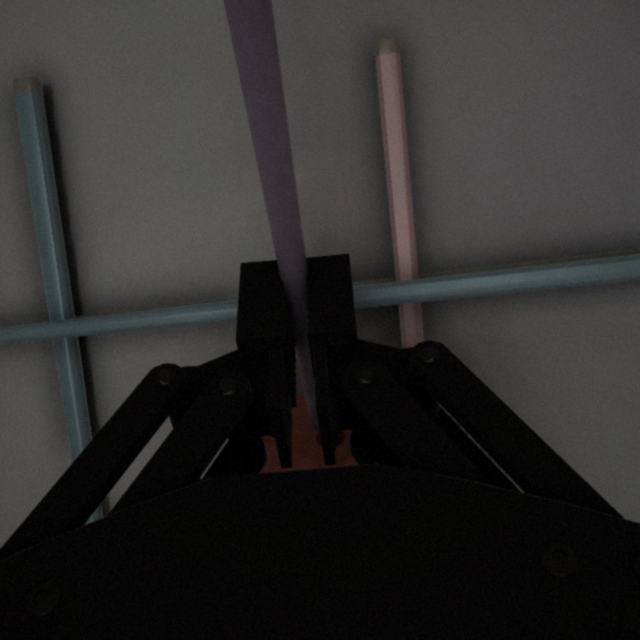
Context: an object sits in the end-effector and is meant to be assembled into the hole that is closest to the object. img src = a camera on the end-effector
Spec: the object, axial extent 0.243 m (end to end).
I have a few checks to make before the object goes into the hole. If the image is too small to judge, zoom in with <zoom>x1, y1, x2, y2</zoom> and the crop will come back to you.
<zoom>260, 310, 400, 450</zoom>
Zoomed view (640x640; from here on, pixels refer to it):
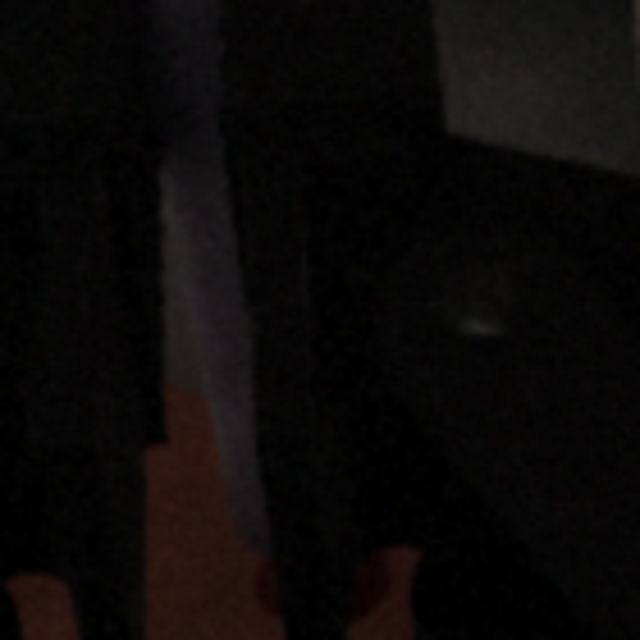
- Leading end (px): [273, 534]
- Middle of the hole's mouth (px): [322, 578]
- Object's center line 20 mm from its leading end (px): [232, 295]
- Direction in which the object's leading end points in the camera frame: [0.09, 0.64, 0.76]
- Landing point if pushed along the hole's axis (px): [276, 556]

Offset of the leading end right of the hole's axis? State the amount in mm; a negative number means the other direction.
-2.1

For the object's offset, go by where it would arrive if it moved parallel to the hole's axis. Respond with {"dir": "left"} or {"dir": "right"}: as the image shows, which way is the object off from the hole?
{"dir": "left"}

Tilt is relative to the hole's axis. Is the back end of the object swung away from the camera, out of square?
No

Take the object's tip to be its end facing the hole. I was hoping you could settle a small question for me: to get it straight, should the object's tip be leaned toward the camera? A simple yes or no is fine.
Yes

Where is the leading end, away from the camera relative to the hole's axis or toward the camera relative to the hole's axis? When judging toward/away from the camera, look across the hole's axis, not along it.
Away

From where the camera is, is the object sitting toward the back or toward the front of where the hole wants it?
back
